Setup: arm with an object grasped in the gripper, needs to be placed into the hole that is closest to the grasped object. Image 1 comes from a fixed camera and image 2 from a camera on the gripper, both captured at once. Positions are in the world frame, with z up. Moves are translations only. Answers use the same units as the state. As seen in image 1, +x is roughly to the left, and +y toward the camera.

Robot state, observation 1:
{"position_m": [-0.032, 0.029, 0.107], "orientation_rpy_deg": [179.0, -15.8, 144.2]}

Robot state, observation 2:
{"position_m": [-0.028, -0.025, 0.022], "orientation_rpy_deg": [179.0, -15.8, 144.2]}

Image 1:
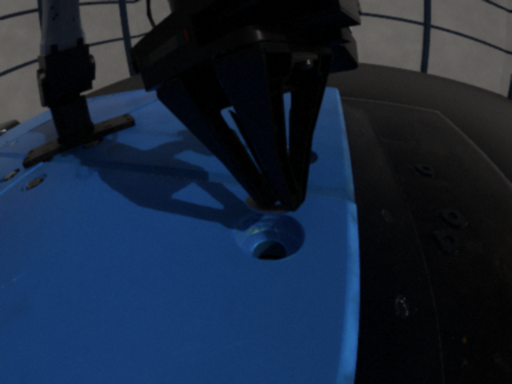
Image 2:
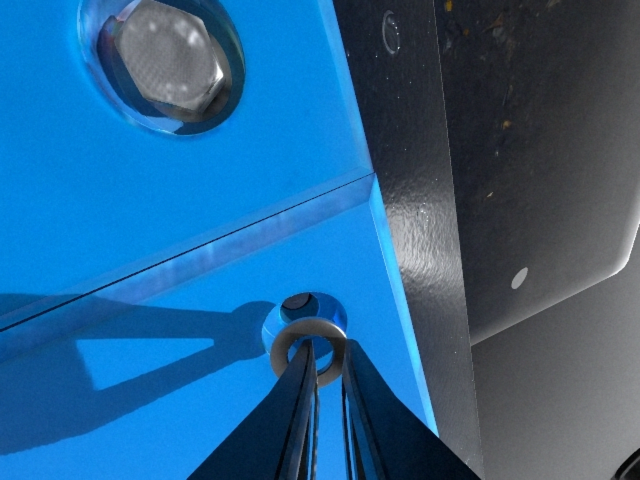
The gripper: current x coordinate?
-0.028 m
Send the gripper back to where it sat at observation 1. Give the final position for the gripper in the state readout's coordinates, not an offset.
[-0.032, 0.029, 0.107]
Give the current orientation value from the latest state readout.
[179.0, -15.8, 144.2]
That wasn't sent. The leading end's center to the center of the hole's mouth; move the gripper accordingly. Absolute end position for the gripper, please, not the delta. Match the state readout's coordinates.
[-0.026, -0.019, 0.004]
